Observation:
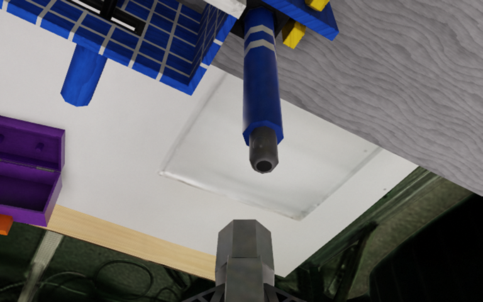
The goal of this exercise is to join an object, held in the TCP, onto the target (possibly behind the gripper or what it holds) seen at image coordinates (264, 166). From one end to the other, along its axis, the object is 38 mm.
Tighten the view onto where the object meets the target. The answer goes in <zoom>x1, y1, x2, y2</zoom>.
<zoom>120, 92, 330, 302</zoom>
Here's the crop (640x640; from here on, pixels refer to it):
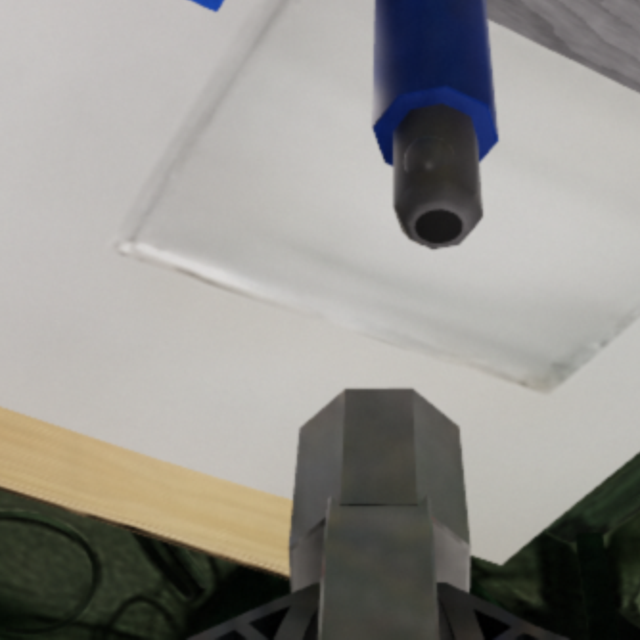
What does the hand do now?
Swing the object's rear end 17° further from the camera, pivoting on its leading end. Shift the object 5.9 mm to the right and 23.4 mm nearer to the camera. Then push it straight on.
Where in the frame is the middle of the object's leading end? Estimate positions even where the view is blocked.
[379, 452]
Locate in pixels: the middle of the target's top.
[438, 226]
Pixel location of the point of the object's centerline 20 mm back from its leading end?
[379, 594]
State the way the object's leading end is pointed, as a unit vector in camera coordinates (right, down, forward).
[0.01, -0.43, 0.90]
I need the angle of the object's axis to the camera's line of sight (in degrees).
37°
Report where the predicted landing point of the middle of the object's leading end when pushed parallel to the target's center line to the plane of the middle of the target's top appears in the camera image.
[380, 383]
